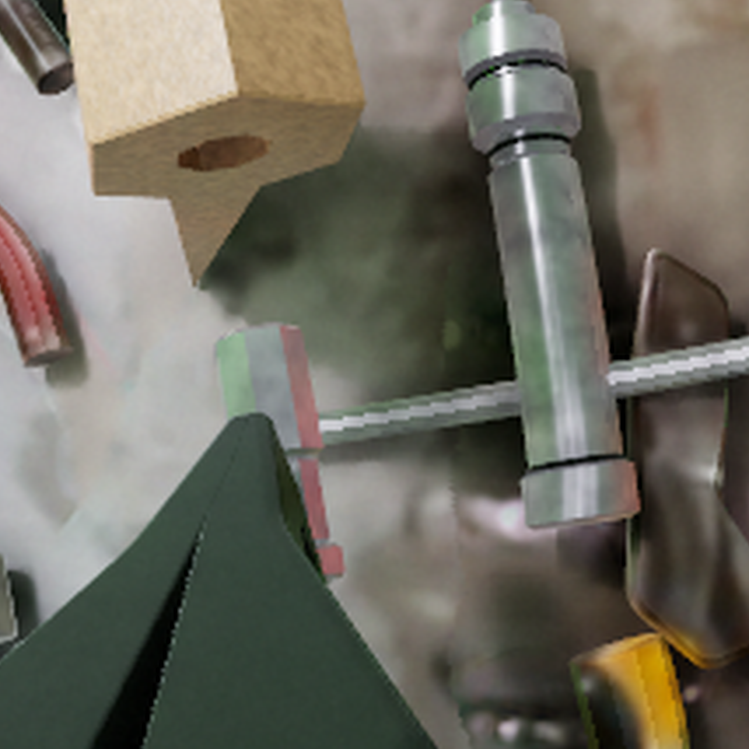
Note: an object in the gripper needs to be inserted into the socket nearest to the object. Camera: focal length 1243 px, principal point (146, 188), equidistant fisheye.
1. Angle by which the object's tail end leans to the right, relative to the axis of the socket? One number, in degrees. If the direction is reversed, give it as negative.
0.0
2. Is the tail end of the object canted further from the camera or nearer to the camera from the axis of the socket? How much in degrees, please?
4.2 deg nearer
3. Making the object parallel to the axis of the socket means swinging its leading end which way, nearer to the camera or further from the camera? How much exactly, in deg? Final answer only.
4.2 deg nearer
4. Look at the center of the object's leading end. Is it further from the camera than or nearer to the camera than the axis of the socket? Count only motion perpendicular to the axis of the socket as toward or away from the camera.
Further
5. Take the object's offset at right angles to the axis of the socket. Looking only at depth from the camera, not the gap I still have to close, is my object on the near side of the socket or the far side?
It's on the far side.
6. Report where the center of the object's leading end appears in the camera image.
(256, 335)
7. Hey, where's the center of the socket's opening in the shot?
(223, 153)
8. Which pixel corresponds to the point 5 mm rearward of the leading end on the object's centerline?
(262, 371)
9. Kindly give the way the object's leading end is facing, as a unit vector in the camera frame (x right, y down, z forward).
[-0.14, -0.91, 0.38]
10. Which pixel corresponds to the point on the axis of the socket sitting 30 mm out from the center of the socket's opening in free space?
(263, 371)
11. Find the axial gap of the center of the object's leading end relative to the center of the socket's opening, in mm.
24.5
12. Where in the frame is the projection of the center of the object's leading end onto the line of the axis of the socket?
(256, 330)
